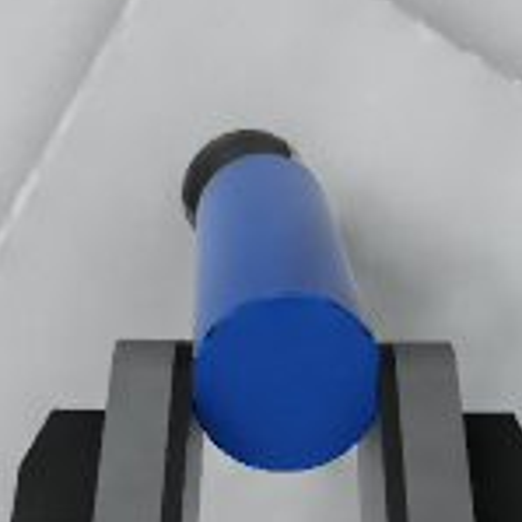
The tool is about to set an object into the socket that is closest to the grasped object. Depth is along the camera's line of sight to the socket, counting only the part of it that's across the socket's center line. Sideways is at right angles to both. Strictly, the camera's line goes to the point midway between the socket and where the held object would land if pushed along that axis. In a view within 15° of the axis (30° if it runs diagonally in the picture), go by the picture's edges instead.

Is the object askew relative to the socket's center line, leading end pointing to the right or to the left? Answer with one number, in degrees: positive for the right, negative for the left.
6

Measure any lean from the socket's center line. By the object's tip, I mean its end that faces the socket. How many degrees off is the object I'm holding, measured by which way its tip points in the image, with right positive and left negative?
6°

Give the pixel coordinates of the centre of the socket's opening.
(247, 193)

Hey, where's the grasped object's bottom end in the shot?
(263, 216)

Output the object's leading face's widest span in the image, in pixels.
132

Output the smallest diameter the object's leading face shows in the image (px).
126

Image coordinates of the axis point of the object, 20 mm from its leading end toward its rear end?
(270, 270)

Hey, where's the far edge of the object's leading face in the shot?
(295, 270)

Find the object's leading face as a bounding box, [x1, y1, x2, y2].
[197, 152, 328, 278]

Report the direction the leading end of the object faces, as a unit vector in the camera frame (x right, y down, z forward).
[-0.07, -0.25, 0.96]

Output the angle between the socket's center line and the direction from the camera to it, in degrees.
16

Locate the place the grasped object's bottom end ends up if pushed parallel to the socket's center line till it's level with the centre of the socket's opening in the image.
(249, 193)

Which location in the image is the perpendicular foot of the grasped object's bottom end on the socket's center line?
(261, 216)
